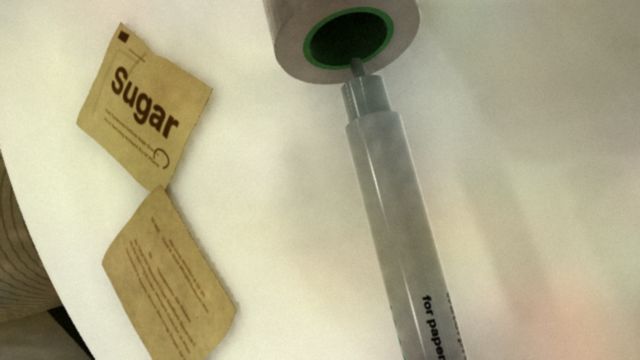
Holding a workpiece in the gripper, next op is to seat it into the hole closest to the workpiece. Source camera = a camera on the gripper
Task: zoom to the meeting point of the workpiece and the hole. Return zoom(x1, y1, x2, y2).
zoom(180, 0, 500, 320)
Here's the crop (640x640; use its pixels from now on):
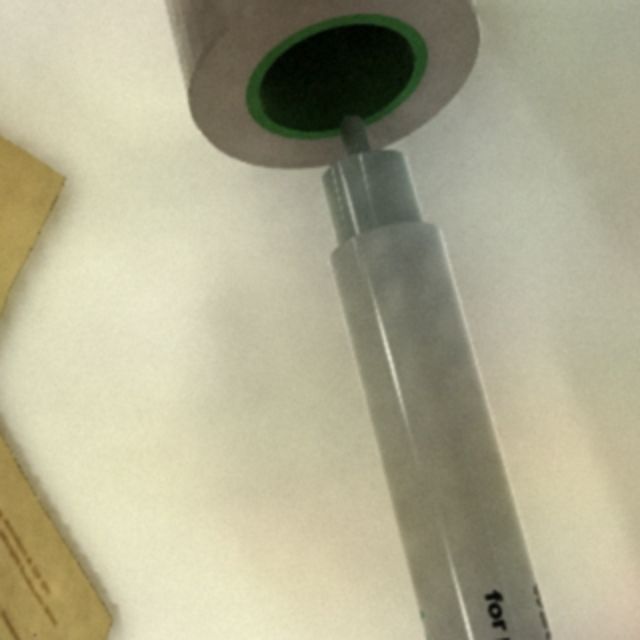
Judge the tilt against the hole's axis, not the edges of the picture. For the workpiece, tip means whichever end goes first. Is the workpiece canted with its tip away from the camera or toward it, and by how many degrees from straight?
Tip toward the camera, 6°
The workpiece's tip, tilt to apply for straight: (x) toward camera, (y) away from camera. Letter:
y
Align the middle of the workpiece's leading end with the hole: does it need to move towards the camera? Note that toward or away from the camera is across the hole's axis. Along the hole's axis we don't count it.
Yes
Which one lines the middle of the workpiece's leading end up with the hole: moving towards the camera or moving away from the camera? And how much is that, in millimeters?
Towards, 4 mm
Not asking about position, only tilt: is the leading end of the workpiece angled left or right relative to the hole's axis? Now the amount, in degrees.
Right, 2°
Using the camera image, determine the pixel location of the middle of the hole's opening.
(337, 81)
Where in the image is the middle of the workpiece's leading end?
(349, 116)
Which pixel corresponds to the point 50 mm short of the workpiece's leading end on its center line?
(475, 586)
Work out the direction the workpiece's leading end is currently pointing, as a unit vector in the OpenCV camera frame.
[-0.21, -0.94, 0.28]
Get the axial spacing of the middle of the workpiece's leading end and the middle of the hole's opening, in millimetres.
2 mm
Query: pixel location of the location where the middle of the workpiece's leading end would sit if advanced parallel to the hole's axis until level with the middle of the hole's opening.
(344, 100)
